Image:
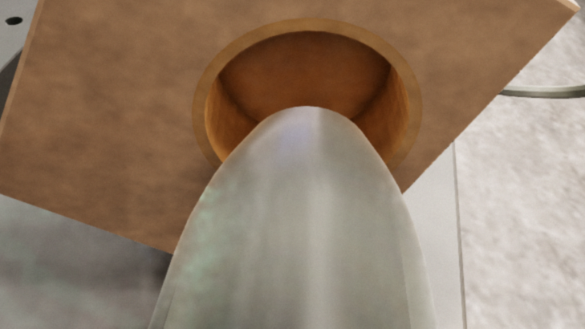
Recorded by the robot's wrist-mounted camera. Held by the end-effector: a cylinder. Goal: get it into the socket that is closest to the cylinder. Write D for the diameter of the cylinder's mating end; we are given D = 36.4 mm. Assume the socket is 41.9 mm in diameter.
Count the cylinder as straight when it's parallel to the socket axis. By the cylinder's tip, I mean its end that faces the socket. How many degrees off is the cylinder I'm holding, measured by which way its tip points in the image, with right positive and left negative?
4°
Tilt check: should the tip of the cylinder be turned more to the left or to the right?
left
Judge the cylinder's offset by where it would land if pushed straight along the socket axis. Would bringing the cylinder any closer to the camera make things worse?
No
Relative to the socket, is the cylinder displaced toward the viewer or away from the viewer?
Away from the viewer
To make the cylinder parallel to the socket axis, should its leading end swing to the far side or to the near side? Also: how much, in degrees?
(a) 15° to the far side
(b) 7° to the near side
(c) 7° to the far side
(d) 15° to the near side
b
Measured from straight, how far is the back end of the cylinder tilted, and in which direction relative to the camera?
7°, toward the camera
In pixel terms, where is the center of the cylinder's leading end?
[307, 157]
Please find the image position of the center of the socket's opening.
[306, 122]
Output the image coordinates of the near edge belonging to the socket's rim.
[302, 30]
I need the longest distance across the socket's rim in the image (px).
205
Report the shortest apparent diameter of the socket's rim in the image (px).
164
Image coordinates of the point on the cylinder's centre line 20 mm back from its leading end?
[302, 221]
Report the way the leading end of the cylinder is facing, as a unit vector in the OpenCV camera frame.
[0.08, -0.55, 0.83]
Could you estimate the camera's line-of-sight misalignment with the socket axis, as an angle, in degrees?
37
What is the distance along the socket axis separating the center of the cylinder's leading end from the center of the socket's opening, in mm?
7
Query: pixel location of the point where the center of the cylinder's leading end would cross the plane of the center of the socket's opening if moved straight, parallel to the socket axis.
[306, 137]
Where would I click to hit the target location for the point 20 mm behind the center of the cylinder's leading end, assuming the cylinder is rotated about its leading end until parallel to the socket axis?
[310, 231]
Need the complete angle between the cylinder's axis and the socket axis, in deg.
8
